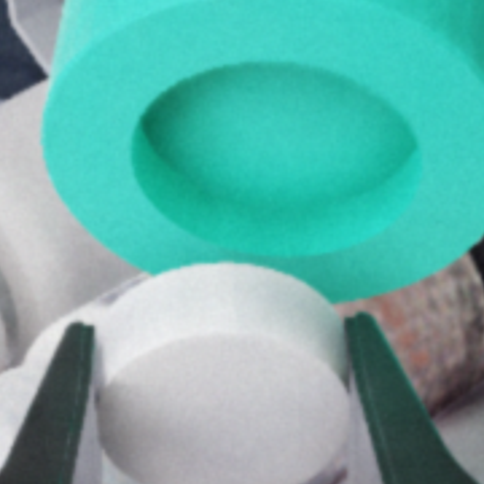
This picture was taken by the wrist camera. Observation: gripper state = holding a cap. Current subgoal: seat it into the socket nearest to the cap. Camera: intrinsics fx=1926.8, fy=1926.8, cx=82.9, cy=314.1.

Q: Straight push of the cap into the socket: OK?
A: Not yet. Tilt the cap's back end 7 degrees to the left and 8 degrees further from the camera, pivoting on its leading end. Move the cap 4 mm to the right and 16 mm nearer to the camera. Then slide it straight in.
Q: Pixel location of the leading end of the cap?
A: (218, 344)
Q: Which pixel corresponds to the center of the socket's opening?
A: (274, 164)
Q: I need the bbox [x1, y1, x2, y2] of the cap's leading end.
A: [91, 252, 345, 428]
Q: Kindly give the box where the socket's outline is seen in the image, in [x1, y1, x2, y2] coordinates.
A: [130, 62, 421, 256]
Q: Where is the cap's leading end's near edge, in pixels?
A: (225, 252)
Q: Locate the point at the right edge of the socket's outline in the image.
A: (422, 178)
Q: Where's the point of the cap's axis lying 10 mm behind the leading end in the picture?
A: (221, 416)
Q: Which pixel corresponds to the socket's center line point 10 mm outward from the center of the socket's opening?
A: (267, 240)
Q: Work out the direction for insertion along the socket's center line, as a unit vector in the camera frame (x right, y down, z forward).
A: [0.13, -0.80, 0.59]
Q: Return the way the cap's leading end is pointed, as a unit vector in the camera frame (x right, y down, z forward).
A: [0.01, -0.72, 0.70]
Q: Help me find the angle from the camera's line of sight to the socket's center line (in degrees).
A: 49 degrees
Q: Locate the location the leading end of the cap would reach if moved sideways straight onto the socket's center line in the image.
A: (266, 251)
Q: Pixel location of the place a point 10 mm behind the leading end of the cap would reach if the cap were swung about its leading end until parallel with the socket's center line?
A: (210, 423)
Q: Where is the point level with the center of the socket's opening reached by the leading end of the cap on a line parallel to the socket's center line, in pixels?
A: (227, 260)
